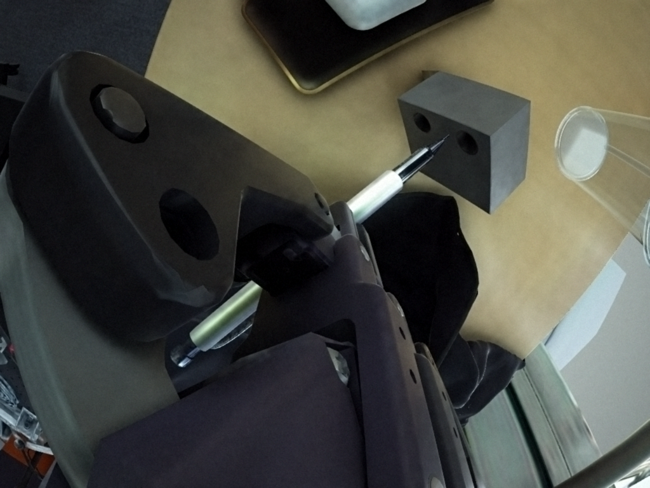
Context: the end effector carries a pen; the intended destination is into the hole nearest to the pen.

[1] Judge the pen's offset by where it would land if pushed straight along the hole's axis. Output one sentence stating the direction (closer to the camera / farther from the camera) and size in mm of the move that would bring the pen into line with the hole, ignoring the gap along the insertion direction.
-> Move it 4.2 mm closer to the camera.

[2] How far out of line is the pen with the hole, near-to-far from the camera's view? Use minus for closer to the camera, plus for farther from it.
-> +4.2 mm

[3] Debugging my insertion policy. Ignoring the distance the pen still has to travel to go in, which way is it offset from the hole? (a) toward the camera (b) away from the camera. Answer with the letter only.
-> b

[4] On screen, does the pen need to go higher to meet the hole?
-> No

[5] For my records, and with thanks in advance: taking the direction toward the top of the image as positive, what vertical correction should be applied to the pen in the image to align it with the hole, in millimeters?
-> -7.4 mm

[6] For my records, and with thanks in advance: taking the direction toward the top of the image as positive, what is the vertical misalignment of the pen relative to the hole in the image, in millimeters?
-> +7.4 mm
